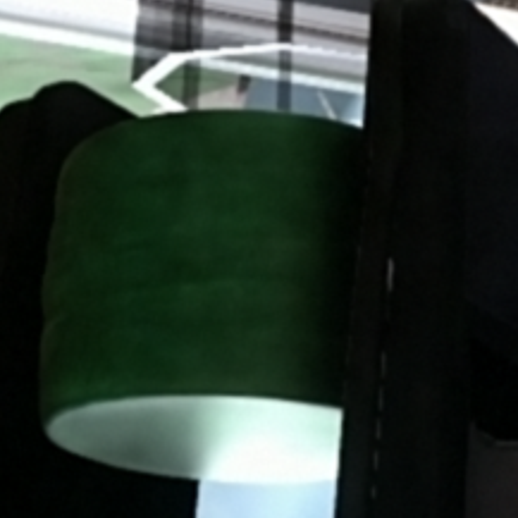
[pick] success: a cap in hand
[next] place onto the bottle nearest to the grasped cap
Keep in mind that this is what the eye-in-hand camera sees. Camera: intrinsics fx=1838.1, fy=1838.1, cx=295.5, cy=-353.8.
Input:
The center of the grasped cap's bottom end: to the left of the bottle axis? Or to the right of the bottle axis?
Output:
left
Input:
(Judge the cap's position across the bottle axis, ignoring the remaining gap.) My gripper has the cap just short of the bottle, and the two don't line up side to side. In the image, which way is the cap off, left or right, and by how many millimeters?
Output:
Left, 2.1 mm
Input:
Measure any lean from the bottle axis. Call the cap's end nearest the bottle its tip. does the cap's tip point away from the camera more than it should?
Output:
yes
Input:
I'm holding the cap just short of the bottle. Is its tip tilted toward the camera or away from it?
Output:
Away from the camera.
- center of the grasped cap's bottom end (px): [248, 172]
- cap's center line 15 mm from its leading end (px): [237, 402]
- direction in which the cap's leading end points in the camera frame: [0.03, -0.81, 0.59]
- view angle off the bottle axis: 74 degrees
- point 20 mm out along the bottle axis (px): [270, 396]
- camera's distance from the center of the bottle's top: 13.2 cm
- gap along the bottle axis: 5.6 mm
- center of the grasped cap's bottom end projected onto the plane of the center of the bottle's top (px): [252, 91]
